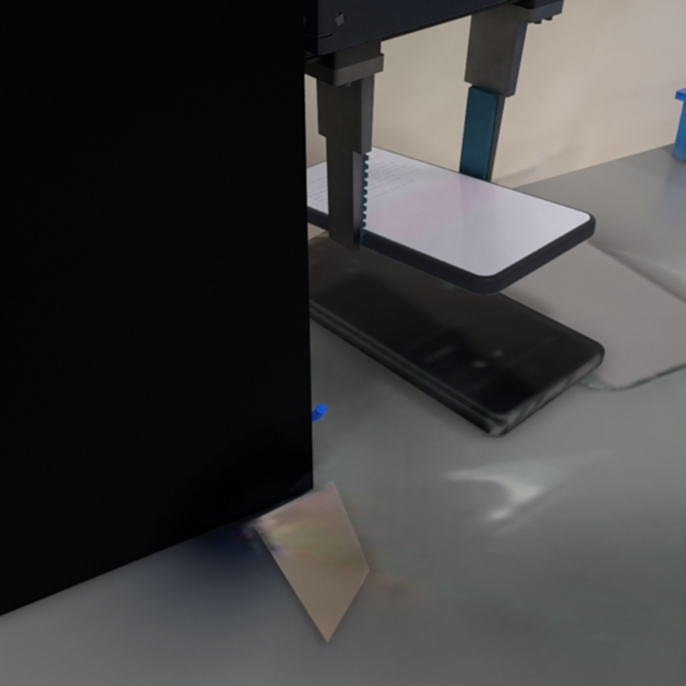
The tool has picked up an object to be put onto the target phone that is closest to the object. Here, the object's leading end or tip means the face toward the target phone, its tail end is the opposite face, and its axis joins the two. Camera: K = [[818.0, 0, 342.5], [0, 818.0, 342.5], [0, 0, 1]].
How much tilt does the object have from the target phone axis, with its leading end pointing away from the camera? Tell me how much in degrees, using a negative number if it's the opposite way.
-3

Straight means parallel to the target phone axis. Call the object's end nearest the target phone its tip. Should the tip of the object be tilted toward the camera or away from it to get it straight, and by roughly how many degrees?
Away from the camera, 3°

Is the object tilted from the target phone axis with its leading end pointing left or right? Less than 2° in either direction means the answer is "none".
Right

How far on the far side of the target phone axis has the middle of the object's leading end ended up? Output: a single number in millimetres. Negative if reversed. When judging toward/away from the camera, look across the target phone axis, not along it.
+10.4
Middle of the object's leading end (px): (417, 215)
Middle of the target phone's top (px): (414, 302)
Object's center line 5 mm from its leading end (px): (417, 206)
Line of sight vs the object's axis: 65°
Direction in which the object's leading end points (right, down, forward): [0.06, 0.83, 0.55]
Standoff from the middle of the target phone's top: 43.4 mm
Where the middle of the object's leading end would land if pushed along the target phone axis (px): (412, 290)
